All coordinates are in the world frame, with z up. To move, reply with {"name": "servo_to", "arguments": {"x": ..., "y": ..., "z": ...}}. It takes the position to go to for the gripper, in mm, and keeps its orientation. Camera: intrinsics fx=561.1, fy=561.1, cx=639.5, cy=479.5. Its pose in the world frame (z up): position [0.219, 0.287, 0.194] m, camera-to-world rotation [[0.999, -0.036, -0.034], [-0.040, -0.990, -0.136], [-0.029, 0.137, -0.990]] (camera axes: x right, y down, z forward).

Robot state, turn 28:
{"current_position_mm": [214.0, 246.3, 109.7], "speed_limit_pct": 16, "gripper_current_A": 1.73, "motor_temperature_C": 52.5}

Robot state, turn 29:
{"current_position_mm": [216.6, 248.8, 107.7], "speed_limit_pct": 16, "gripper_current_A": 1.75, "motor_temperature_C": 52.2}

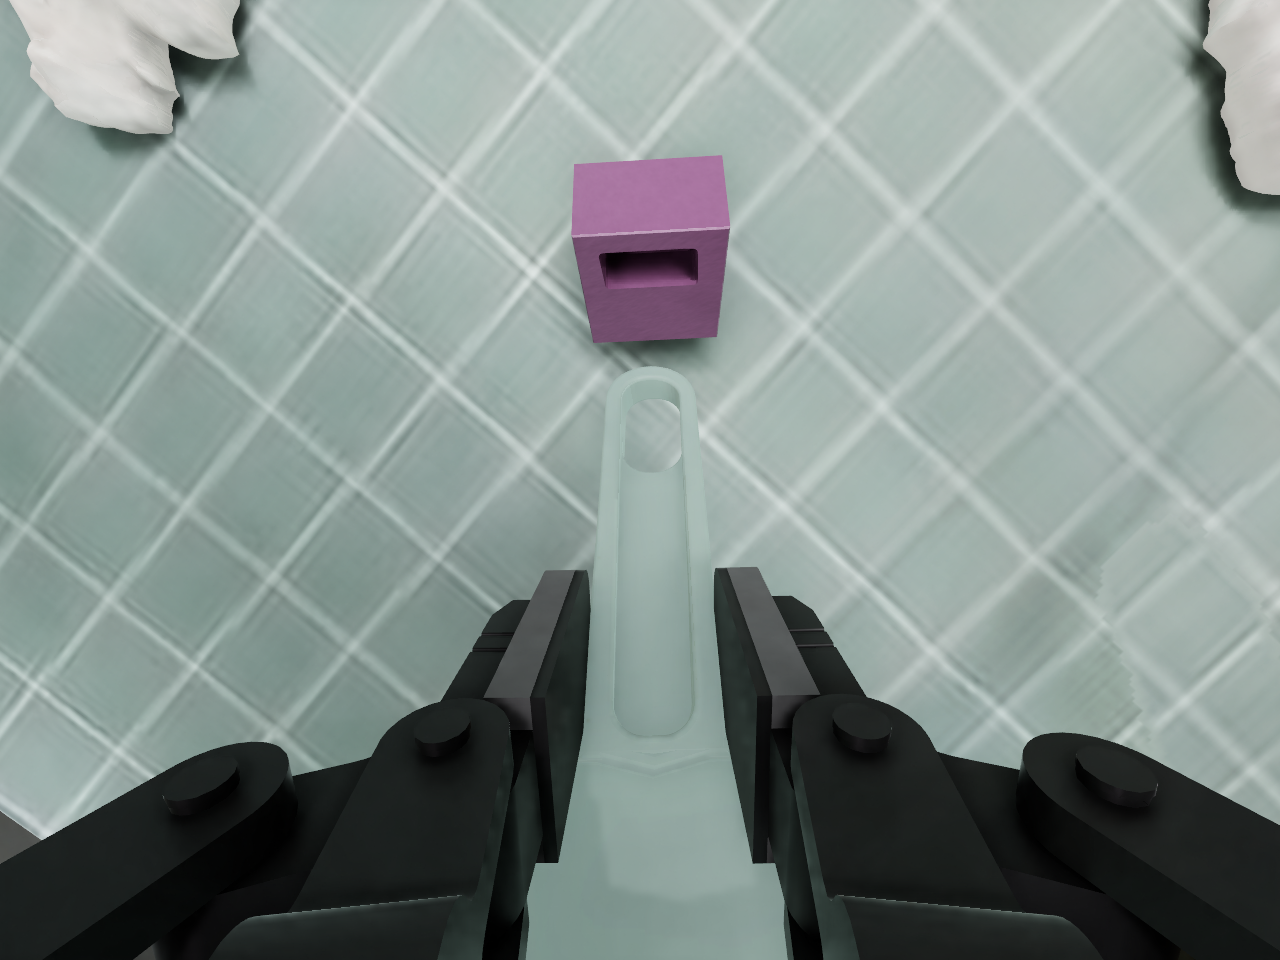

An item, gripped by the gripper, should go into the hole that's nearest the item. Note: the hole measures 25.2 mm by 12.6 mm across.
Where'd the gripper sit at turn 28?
[214.0, 246.3, 109.7]
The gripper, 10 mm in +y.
{"name": "servo_to", "arguments": {"x": 216.6, "y": 258.8, "z": 107.7}}
